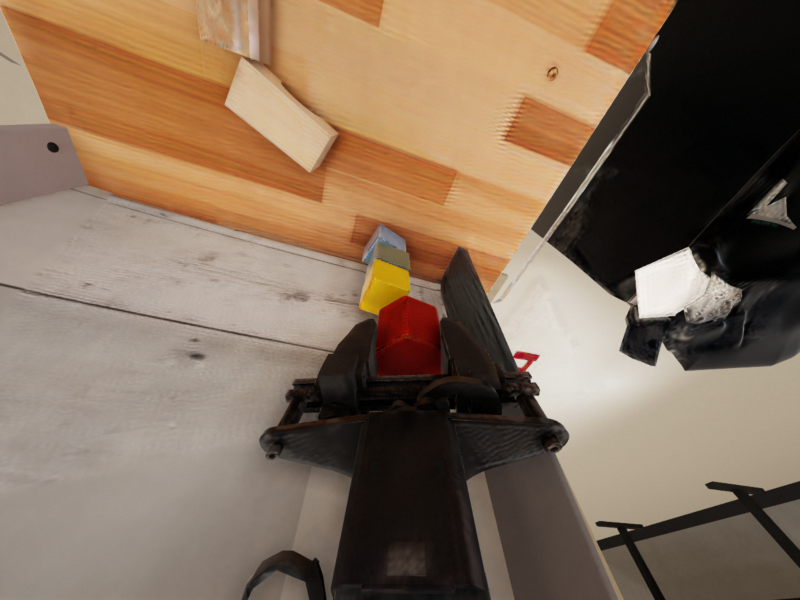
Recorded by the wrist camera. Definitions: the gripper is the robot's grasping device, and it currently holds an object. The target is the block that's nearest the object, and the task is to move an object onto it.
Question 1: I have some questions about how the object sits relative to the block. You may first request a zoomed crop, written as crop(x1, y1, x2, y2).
crop(330, 240, 500, 410)
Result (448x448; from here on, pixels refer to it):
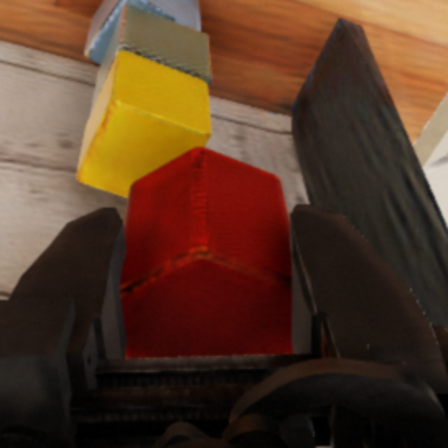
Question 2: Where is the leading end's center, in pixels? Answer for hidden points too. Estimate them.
[207, 216]
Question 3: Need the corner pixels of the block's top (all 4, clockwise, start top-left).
[110, 101], [211, 136], [169, 212], [75, 182]
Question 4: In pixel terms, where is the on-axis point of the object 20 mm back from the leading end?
[208, 267]
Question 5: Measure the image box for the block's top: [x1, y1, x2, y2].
[75, 101, 211, 212]
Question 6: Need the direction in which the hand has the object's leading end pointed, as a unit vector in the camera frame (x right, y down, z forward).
[0.02, -0.51, 0.86]
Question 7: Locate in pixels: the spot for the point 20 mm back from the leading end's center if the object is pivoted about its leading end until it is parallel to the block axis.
[210, 274]
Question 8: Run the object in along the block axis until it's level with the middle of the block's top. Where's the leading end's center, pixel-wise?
[204, 174]
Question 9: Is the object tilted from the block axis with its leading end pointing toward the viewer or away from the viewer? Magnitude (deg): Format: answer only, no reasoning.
Away, 6.3°
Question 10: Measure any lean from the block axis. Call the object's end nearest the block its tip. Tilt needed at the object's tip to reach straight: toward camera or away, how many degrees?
Toward, 6.3°
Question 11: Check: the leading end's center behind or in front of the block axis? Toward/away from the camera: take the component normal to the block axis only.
Behind
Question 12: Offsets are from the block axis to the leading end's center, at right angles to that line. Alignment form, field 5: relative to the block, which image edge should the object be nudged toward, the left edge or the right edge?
Left edge
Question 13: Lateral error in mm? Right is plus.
17.2 mm
